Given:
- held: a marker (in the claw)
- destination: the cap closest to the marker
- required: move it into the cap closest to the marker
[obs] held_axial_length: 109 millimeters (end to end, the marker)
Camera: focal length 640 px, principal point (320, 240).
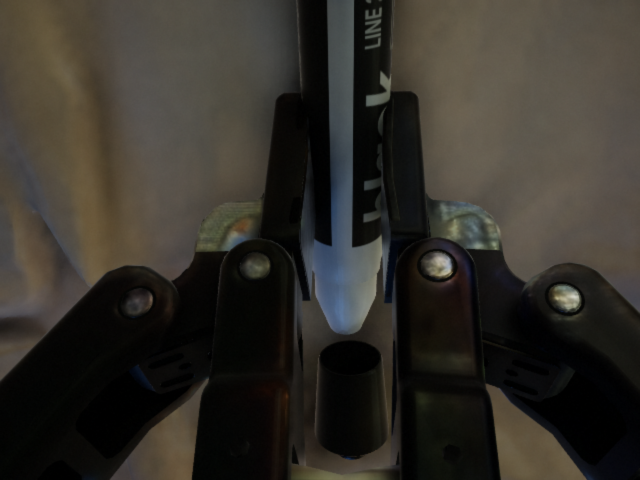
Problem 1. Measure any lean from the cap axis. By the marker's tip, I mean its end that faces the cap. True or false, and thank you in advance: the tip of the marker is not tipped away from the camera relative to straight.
False
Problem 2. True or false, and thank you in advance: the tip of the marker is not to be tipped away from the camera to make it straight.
True
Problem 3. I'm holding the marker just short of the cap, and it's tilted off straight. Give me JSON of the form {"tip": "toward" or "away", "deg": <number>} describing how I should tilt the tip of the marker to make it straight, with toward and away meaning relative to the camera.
{"tip": "toward", "deg": 10}
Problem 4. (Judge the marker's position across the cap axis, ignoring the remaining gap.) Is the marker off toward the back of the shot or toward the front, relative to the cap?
Toward the back
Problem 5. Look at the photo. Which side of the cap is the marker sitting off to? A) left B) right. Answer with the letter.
A
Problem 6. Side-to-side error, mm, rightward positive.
-0.9 mm
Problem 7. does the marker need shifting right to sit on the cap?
yes
